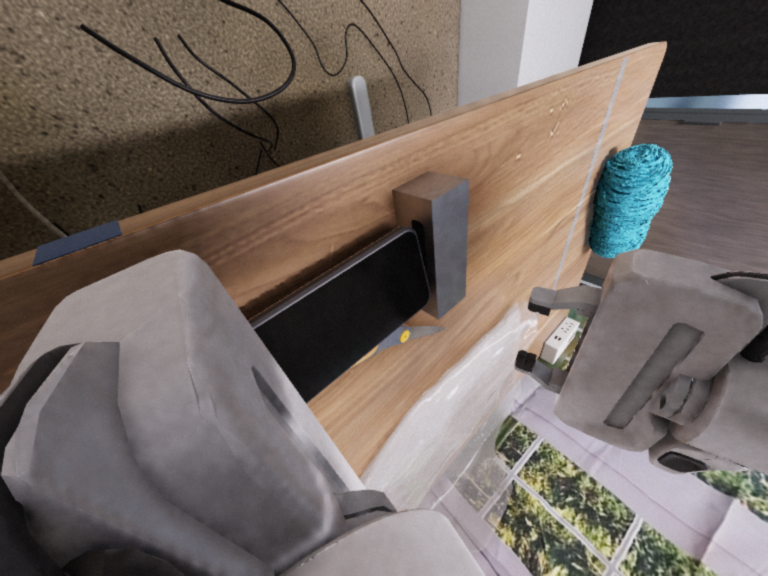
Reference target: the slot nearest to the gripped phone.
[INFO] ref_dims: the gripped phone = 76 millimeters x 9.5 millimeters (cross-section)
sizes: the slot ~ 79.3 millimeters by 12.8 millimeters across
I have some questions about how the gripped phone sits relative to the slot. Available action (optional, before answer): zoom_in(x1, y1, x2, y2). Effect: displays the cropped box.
zoom_in(200, 150, 450, 400)
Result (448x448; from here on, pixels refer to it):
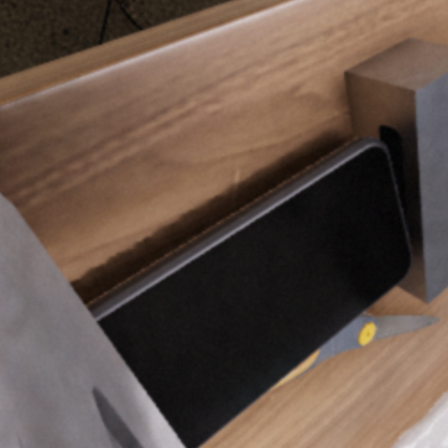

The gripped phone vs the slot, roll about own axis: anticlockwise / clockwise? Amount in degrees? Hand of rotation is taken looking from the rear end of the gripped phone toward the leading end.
9° anticlockwise

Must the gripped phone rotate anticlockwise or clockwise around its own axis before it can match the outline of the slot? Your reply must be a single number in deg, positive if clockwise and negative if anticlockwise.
+9

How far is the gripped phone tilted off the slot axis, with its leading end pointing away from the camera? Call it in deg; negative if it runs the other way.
-1

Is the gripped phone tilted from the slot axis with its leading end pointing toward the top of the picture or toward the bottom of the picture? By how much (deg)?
0°

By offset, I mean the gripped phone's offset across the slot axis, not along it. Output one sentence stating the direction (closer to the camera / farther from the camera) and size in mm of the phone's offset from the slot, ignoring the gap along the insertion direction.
The phone is 3.3 mm closer to the camera.

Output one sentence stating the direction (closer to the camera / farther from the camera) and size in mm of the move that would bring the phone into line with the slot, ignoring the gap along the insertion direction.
Move it 3.3 mm farther from the camera.

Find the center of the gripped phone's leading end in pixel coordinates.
[396, 203]

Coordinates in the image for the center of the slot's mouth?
[396, 203]

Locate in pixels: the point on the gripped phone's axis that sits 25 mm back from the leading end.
[357, 231]

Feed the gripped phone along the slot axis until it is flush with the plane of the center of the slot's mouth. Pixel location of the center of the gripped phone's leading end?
[399, 201]

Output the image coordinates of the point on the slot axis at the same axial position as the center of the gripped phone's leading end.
[393, 205]
